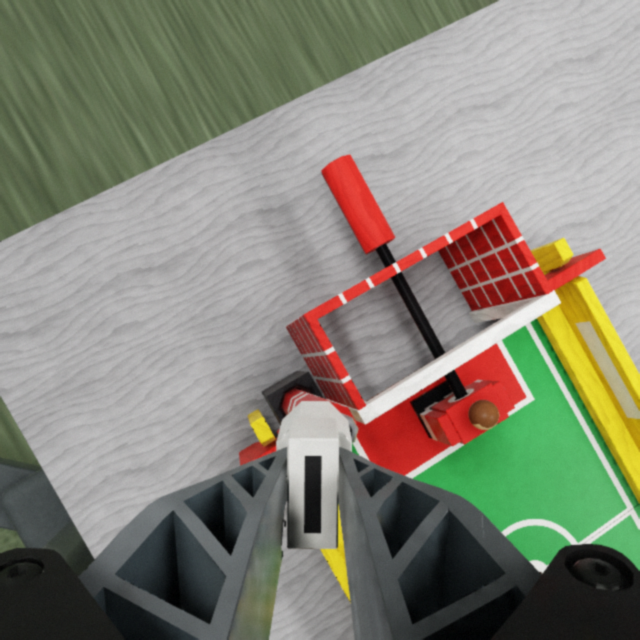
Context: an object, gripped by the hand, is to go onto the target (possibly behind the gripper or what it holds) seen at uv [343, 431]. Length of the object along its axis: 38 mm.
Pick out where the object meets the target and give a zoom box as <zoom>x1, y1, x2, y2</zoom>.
<zoom>250, 390, 400, 540</zoom>
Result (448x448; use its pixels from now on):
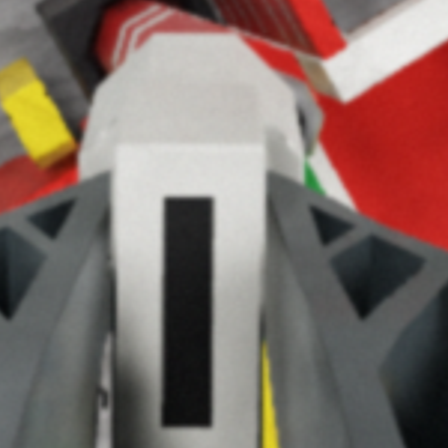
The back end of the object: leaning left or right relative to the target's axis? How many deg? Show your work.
Leading end at (194, 129)
30 mm back along its center line: (189, 263)
If it were straight, that would be at (264, 186)
The difference has a component of 73.2 px left
At about 15.49 px/mm, that's 73.2 / 15.49 = 4.7 mm
Its back end leans asin(4.7 / 30) = 9° that way, so its leading end points right
Answer: left, 9 deg
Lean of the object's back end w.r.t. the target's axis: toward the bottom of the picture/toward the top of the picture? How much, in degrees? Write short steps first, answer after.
Leading end at (194, 129)
30 mm back along its center line: (189, 263)
If it were straight, that would be at (264, 186)
The difference has a component of 76.8 px toward the bottom of the picture
At about 15.99 px/mm, that's 76.8 / 15.99 = 4.8 mm
Its back end leans asin(4.8 / 30) = 9° that way, so its leading end points toward the top of the picture
Answer: down, 9 deg
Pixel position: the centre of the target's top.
(280, 125)
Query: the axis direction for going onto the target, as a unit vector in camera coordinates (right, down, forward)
[-0.16, 0.08, 0.98]
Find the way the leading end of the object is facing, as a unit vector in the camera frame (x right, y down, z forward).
[0.00, -0.08, 1.00]
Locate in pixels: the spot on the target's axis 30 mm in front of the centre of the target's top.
(372, 180)
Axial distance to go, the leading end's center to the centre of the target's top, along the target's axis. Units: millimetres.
Unclear when looking along the axis: about 0 to 12 mm. A side view would settle it.
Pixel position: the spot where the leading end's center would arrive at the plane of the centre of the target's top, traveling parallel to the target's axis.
(190, 126)
